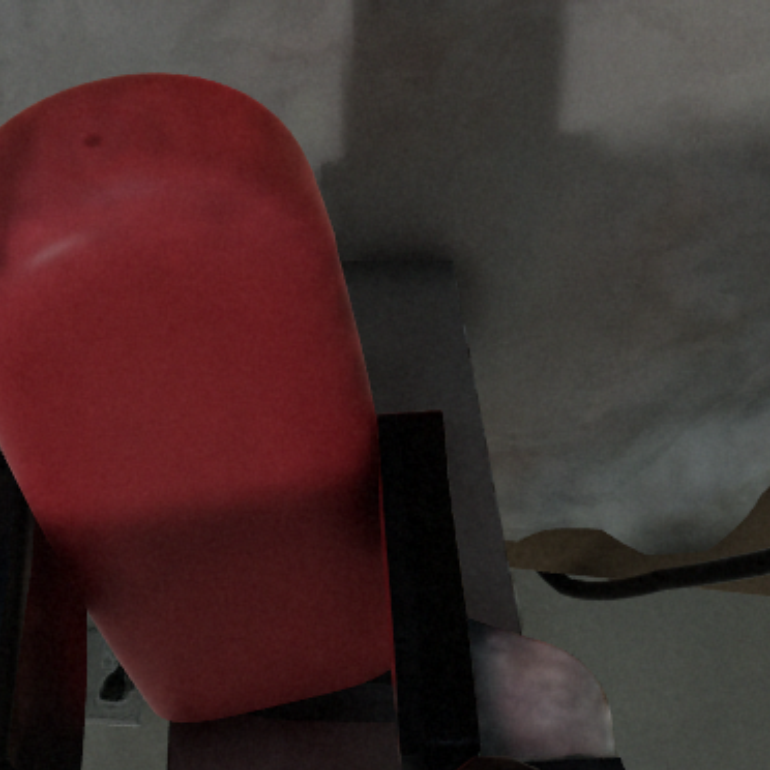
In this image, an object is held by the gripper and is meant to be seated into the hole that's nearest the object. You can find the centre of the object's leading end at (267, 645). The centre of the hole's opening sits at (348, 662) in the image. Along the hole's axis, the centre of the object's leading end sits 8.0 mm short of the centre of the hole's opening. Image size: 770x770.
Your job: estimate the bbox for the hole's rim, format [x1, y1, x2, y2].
[221, 607, 480, 722]
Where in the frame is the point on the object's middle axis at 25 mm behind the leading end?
(245, 581)
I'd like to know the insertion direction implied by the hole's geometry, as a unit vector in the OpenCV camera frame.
[0.04, 0.60, 0.80]
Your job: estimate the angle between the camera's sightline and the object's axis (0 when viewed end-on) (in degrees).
22
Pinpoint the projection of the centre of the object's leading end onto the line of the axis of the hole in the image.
(352, 640)
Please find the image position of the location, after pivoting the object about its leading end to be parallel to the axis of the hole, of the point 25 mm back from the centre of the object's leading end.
(271, 562)
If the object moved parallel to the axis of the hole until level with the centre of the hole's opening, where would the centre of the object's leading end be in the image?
(266, 667)
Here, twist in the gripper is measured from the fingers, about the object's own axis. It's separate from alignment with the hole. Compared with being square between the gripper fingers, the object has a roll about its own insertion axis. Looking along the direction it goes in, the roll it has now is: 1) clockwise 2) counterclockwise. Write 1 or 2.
2
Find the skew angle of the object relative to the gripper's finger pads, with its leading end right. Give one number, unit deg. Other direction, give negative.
1
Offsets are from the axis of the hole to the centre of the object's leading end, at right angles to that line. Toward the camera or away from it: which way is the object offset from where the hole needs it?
Toward
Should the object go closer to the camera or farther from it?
Farther
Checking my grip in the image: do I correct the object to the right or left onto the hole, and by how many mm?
Right, 14 mm
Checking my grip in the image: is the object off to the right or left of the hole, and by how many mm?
Left, 14 mm
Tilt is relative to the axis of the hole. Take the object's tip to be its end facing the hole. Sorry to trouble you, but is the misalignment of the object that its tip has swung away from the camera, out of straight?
Yes
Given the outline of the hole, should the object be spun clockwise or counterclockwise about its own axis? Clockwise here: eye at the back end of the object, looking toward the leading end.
clockwise
